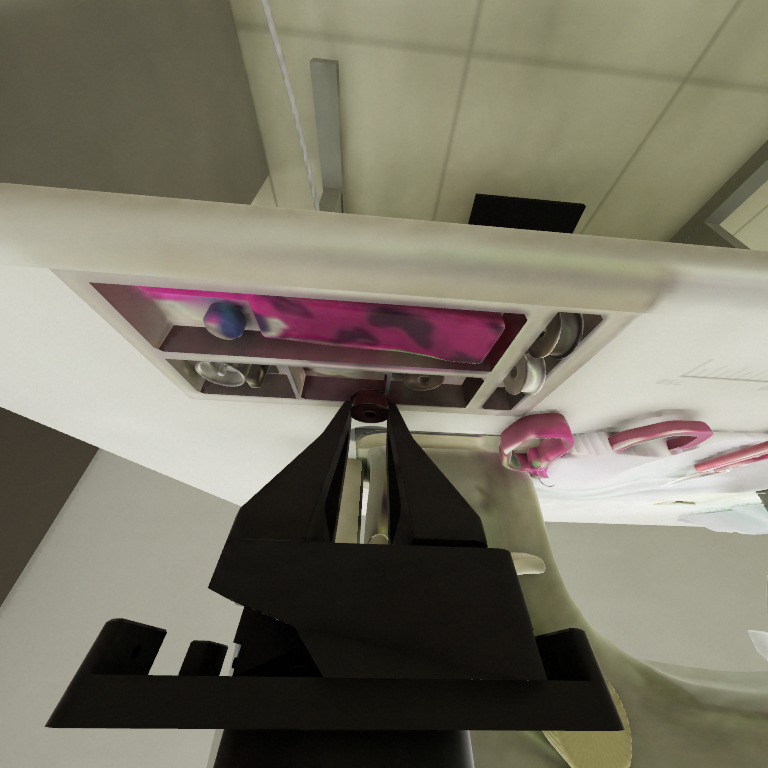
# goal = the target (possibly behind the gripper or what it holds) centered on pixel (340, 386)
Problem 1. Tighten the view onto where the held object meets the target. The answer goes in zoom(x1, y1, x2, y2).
zoom(240, 260, 520, 540)
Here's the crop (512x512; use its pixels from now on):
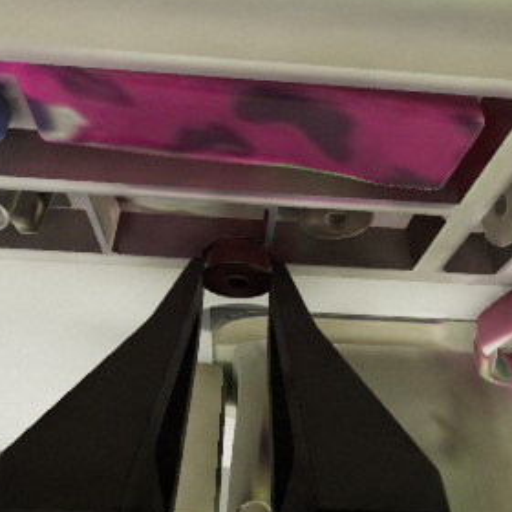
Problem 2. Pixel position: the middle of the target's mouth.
(183, 231)
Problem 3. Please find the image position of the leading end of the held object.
(238, 255)
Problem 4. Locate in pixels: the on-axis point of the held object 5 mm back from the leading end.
(237, 271)
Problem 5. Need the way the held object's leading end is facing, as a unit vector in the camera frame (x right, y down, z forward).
[0.04, -0.83, 0.56]
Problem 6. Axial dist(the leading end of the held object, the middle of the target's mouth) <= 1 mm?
yes
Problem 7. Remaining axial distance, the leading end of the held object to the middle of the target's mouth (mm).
0.8 mm
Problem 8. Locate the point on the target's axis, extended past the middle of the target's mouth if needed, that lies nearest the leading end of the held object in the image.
(183, 234)
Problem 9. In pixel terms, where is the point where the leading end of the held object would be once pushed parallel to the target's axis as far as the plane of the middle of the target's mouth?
(239, 253)
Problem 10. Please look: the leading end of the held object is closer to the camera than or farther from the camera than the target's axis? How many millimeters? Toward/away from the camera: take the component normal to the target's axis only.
farther, 9.0 mm
